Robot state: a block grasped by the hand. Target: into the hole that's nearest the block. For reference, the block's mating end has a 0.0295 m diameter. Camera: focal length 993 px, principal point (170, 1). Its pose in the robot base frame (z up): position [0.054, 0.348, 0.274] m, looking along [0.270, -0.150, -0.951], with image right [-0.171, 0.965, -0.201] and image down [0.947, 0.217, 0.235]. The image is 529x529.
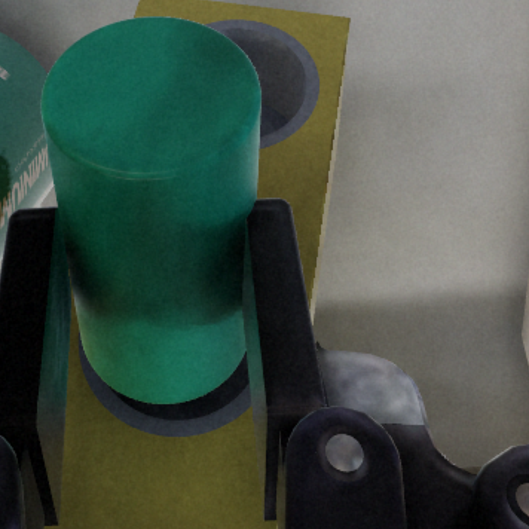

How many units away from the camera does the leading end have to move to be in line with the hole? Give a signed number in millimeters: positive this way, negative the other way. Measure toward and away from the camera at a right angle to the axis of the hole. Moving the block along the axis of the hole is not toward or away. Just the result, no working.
0
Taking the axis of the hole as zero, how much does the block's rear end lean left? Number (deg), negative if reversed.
-2
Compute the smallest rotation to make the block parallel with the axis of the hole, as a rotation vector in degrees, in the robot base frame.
[0, 6, 0]
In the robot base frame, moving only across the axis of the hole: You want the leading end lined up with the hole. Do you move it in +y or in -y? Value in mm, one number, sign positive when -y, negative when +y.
-2
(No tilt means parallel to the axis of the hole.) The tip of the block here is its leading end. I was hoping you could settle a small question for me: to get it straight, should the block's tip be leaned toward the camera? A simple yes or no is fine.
No
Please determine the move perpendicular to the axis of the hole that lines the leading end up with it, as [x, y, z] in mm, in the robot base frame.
[-0.7, 1.6, -0.8]
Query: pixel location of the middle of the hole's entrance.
(178, 333)
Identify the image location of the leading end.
(166, 324)
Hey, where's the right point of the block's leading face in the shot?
(250, 312)
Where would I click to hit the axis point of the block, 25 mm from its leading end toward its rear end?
(159, 239)
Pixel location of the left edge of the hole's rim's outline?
(93, 346)
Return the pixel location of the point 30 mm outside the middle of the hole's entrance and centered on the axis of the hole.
(167, 250)
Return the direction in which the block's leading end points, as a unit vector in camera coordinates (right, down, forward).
[0.04, 0.74, 0.67]
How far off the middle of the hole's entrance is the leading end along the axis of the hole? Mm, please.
5 mm
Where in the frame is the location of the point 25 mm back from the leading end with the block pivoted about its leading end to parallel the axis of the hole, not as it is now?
(155, 254)
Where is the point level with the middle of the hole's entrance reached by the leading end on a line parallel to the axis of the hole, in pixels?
(167, 336)
